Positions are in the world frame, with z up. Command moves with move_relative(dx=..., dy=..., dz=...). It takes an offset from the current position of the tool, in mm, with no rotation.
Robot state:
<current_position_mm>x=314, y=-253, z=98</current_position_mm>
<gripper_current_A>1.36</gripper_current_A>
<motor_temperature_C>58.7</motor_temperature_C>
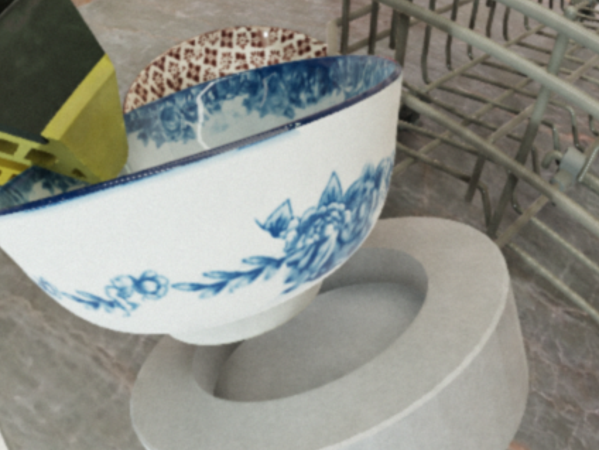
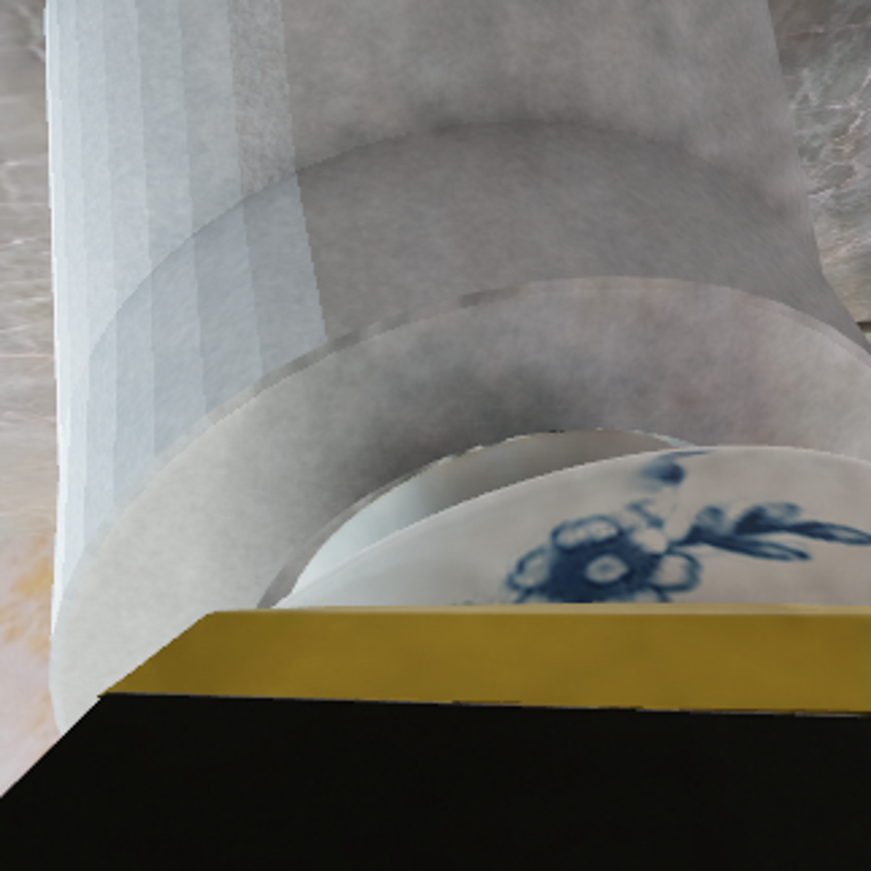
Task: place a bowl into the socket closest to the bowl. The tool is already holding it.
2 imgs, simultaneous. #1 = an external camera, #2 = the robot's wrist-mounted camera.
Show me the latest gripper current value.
1.36 A
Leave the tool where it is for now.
move_relative(dx=0, dy=0, dz=0)
